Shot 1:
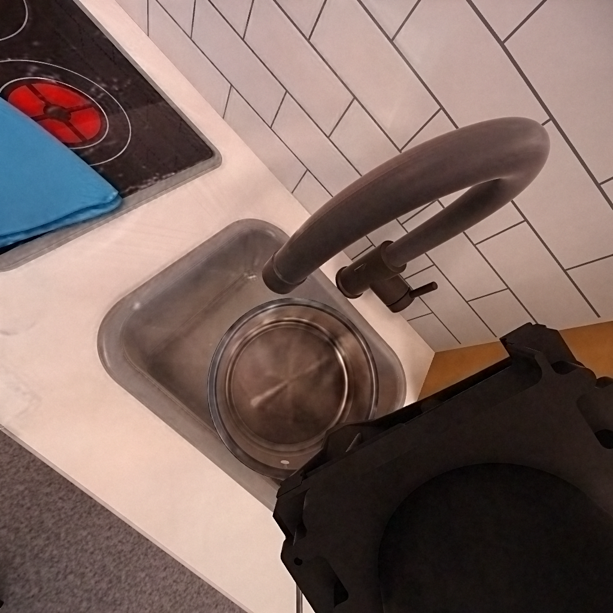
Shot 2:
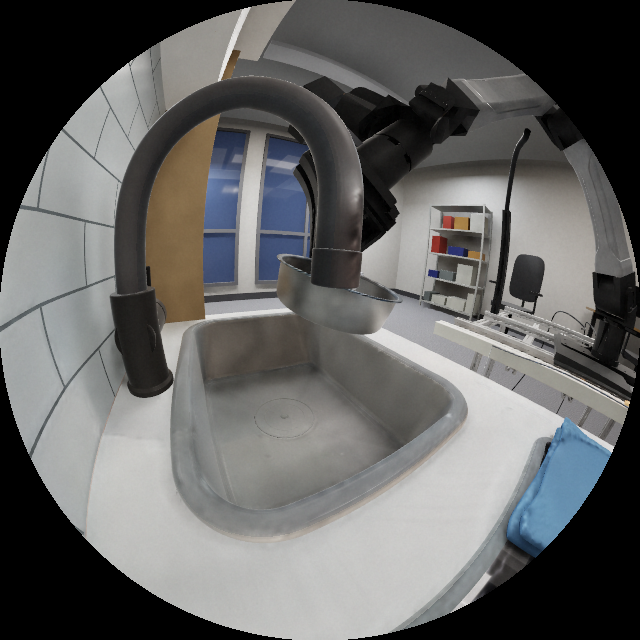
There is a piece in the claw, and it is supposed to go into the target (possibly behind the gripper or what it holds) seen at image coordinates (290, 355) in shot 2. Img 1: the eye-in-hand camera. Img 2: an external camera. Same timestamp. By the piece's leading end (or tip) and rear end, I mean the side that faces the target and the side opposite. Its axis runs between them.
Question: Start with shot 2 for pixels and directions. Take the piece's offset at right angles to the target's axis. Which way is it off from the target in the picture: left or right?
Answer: Right
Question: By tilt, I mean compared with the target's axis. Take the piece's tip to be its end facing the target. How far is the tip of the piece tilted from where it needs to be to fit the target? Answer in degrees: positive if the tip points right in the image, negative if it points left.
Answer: -14°
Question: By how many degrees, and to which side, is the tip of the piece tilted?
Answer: 14° to the left
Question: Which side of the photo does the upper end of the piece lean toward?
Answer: The right.
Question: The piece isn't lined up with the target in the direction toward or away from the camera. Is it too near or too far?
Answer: Too far
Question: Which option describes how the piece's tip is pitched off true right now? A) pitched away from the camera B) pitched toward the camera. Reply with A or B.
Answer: A
